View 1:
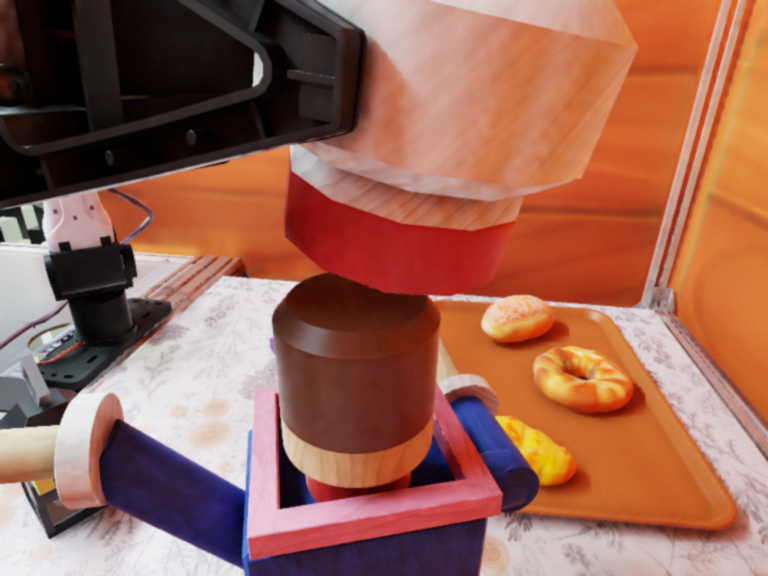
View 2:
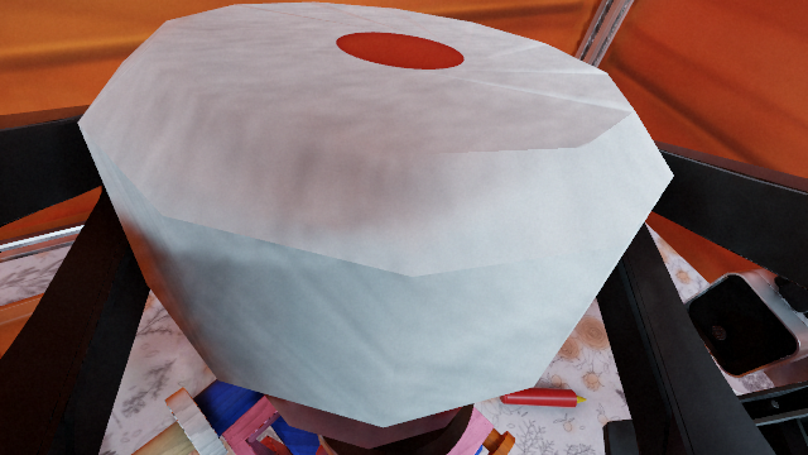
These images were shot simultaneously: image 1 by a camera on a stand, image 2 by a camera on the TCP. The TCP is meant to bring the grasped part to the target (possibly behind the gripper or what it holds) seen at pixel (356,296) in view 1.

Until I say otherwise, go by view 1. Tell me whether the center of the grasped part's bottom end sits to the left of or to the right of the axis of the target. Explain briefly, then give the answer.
Lower end at (392, 233), target at (356, 296)
Gap along the axis ≈ 17.3 mm
Pushed straight on, it lands at (391, 293)
Its miss has a component of 34.5 px to the right
Scale that way ≈ 3.65 px/mm
Offset = 34.5 / 3.65 = 9.5 mm
Answer: Right

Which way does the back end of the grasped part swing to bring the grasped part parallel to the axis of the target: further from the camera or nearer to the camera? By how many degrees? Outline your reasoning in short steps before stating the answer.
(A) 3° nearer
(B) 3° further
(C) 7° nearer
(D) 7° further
If it were straight, the grasped part would be seen about 71° from end-on
It's seen about 64° from end-on
Its back end leans 71 - 64 = 7° nearer to the camera, so its lower end points further from the camera
Answer: D

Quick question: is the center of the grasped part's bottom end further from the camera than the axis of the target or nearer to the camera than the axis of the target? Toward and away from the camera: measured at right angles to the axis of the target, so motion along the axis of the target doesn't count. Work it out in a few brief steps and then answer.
View 1: lower end at (392, 233), target at (356, 296)
View 2: lower end at (371, 318), target at (395, 369)
Let g be the gap along the axis, d the offset away from view 1's camera, and s the offset to the right in view 1
s ≈ 9.5 mm
In view 1 it looks 16.4 mm out along the axis: 0.9 g + 0.44 d - 0.02 s = 16.4
In view 2 it looks 9.2 mm out along the axis: 0.32 g - 0.75 d + 0.58 s = 9.2
Solving: g = 17.2 mm, d = 2.4 mm
Answer: Further

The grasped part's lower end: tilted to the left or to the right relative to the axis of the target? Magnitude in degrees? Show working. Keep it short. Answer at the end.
Lower end at (392, 233)
50 mm back along its center line: (443, 21)
If it were straight, that would be at (398, 15)
The difference has a component of 42.8 px to the right
At about 4.69 px/mm, that's 42.8 / 4.69 = 9.1 mm
Its back end leans asin(9.1 / 50) = 10° that way, so its lower end points to the left
Answer: 10° left

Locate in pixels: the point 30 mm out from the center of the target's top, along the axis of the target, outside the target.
(355, 187)

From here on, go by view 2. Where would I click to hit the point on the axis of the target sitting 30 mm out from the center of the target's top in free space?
(410, 322)

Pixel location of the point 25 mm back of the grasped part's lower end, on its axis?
(380, 238)

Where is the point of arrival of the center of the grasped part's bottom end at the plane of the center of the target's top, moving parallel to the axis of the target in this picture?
(368, 345)
